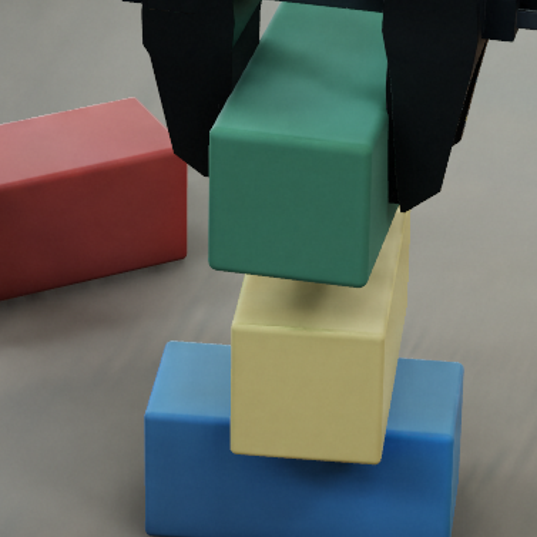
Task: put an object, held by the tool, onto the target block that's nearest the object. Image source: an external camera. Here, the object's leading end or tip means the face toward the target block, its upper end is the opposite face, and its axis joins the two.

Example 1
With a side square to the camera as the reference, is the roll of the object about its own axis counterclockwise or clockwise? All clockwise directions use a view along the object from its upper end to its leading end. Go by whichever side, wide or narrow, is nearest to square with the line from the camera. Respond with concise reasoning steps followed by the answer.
Across its leading end, its midline runs from [243, 197] to [396, 216]
Square to the camera, that would run from [241, 205] to [398, 209]
So it's rolled about 11° clockwise
Answer: clockwise
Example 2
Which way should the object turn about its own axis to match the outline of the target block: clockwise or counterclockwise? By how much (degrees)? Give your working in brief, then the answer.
Across its leading end, its midline runs from [243, 197] to [396, 216]
Matched to the target block, that would run from [242, 201] to [397, 212]
So it's rolled about 6° clockwise
Answer: counterclockwise, 6°
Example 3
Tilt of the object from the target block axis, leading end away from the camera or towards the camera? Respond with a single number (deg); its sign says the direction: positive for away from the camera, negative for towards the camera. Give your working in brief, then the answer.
If it were straight, the object would be seen about 61° from end-on
It's seen about 62° from end-on
Its upper end leans 62 - 61 = 1° away from the camera, so its leading end points towards the camera
Answer: -1
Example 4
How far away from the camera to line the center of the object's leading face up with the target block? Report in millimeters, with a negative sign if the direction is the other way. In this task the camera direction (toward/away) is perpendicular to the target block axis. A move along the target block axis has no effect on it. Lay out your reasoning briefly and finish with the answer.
Leading end at [320, 207], target block at [325, 250]
Gap along the axis ≈ 12.7 mm
Pushed straight on, it lands at [318, 264]
Its miss has a component of 14.0 px towards the camera
Scale that way ≈ 2.52 px/mm
Offset = 14.0 / 2.52 = 5.6 mm
Answer: 5.6
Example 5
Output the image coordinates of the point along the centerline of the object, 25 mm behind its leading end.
[323, 90]
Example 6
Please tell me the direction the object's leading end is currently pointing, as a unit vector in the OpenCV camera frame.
[-0.03, 0.88, 0.47]
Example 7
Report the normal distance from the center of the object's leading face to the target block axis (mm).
5.7 mm
